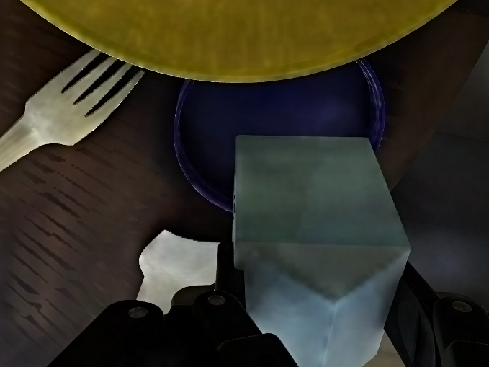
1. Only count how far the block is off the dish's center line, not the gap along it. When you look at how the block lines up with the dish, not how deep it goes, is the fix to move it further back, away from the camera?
No

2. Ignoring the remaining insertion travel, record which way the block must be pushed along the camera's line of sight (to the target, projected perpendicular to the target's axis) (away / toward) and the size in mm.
Toward, 9 mm

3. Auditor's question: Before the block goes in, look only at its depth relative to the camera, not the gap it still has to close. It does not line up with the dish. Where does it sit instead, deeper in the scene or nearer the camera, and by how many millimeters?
Deeper in the scene, 9 mm

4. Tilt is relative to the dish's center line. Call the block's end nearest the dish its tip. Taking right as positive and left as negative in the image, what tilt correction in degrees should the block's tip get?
-6°

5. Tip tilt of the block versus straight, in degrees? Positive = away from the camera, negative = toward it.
-2°

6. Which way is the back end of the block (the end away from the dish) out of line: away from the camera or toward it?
Away from the camera
